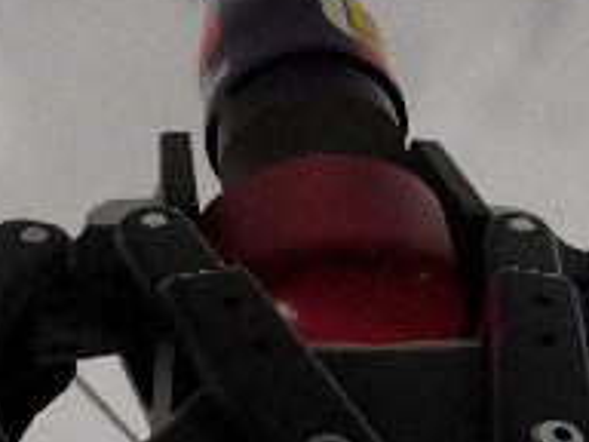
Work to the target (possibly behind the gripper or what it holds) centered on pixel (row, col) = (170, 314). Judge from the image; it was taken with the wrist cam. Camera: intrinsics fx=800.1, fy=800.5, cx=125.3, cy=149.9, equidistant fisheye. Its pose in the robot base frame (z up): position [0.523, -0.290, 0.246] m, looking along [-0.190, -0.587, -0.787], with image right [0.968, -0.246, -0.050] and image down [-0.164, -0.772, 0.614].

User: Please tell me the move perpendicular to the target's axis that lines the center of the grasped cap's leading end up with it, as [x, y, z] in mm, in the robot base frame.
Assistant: [2.9, -3.2, 0.0]
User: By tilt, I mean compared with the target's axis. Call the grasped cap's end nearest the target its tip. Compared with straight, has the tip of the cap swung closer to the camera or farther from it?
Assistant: closer
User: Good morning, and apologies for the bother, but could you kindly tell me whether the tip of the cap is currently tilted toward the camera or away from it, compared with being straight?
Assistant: Toward
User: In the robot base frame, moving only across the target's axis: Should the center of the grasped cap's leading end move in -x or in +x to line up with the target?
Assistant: +x
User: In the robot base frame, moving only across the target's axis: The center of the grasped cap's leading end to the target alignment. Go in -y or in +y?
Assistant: -y
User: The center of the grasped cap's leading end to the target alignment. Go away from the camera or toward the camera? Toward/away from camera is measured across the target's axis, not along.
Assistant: away
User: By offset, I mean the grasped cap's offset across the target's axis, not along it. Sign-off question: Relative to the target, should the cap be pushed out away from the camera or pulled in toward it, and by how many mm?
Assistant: Out away from the camera, 3.3 mm
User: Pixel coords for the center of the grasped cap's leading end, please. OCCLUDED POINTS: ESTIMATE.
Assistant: (316, 253)
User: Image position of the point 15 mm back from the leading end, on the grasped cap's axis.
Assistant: (326, 315)
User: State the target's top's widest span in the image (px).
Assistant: 189
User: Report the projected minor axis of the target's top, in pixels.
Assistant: 144
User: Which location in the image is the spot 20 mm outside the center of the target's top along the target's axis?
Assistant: (327, 233)
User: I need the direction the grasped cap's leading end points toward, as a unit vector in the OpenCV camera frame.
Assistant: [0.04, -0.65, 0.76]
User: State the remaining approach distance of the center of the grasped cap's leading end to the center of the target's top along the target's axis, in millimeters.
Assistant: 28.0 mm
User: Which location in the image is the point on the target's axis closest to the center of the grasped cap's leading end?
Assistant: (332, 262)
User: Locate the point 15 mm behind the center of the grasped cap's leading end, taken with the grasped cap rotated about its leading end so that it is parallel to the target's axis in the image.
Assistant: (326, 313)
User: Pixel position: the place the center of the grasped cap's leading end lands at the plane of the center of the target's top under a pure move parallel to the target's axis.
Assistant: (299, 161)
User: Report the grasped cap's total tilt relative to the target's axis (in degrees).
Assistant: 3
